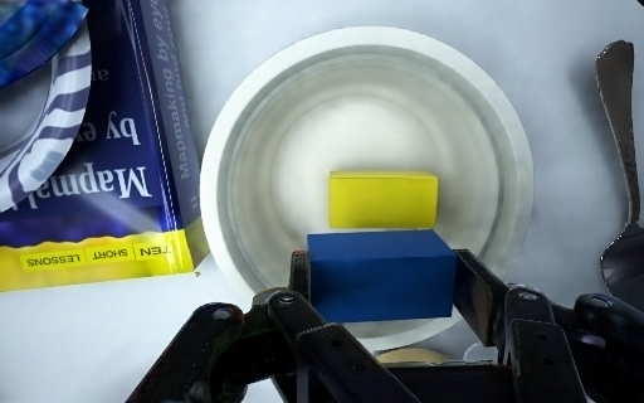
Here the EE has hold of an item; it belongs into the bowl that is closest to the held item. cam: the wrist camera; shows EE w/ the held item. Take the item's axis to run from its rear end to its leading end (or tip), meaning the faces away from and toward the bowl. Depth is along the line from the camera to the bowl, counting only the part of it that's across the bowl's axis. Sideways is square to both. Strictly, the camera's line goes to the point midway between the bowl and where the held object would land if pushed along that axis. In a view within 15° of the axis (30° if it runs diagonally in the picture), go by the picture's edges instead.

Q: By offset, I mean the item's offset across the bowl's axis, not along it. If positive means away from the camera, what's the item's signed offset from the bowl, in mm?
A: +23.9 mm
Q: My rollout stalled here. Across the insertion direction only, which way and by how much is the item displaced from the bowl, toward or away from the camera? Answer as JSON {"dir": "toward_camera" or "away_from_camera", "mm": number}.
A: {"dir": "away_from_camera", "mm": 23.9}
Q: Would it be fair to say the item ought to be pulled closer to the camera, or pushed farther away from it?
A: pulled
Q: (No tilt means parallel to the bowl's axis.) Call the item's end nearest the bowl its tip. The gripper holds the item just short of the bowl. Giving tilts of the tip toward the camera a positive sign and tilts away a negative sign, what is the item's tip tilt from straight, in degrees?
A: +6°
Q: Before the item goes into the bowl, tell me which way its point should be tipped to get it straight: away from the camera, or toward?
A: Away
